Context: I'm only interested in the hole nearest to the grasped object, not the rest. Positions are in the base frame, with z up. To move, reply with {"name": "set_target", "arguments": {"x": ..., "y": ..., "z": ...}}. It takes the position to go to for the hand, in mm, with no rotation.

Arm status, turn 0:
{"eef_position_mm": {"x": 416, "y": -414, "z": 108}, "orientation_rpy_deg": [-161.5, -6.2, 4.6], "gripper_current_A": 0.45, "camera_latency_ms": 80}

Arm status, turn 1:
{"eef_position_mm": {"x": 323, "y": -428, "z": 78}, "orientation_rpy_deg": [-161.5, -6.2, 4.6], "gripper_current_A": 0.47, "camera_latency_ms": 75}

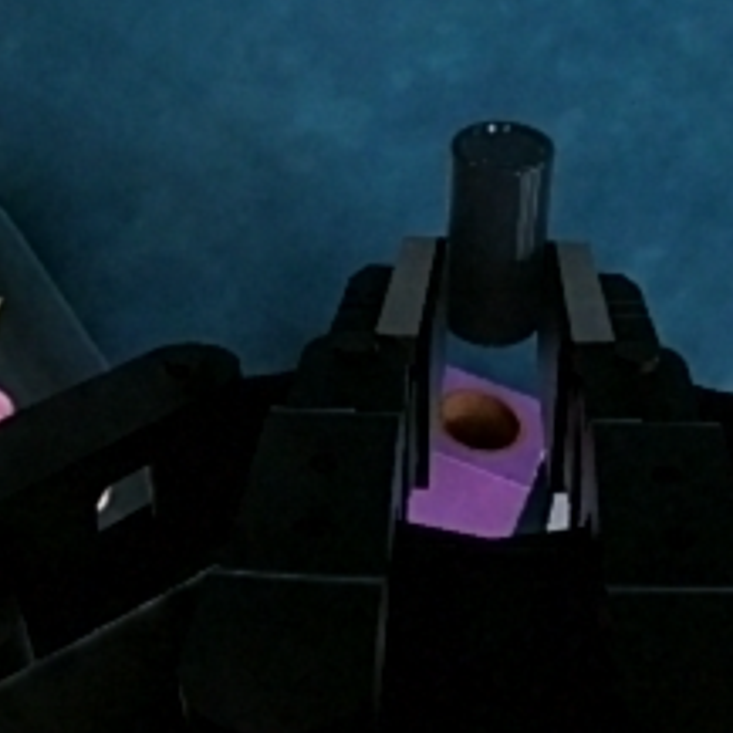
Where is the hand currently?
{"x": 323, "y": -428, "z": 78}

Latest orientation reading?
[-161.5, -6.2, 4.6]

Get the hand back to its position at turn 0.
{"name": "set_target", "arguments": {"x": 416, "y": -414, "z": 108}}
